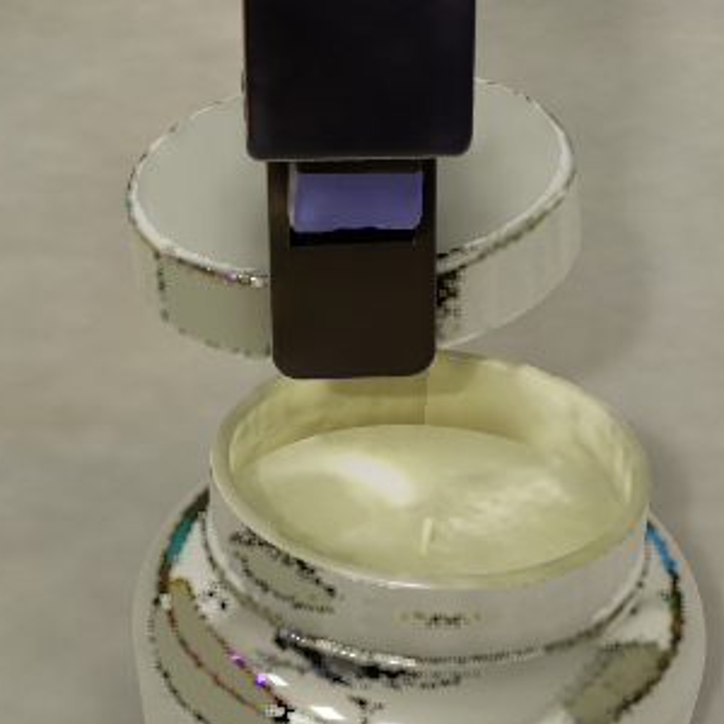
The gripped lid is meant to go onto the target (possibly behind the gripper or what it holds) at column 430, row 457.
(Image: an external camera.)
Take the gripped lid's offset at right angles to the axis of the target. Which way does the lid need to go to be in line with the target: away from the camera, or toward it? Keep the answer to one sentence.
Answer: It needs to go toward the camera.
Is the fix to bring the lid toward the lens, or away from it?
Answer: Toward the lens, 23 mm.
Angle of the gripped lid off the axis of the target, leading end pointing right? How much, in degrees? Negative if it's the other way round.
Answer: 8
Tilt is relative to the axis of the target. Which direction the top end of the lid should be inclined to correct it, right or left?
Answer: It should be inclined to the right.
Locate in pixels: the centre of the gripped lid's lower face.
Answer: (357, 248)
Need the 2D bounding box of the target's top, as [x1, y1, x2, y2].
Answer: [208, 343, 650, 583]
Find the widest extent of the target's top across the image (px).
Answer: 442 px
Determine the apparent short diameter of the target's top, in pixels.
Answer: 237 px
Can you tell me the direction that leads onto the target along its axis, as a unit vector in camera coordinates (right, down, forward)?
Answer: [-0.03, 0.86, 0.51]
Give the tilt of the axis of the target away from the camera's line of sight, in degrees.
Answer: 57 deg
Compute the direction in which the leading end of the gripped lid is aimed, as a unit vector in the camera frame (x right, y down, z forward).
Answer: [0.12, 0.86, 0.50]
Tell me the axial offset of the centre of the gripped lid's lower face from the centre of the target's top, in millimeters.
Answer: 20 mm
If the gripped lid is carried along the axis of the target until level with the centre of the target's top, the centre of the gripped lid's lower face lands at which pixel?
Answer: (350, 367)
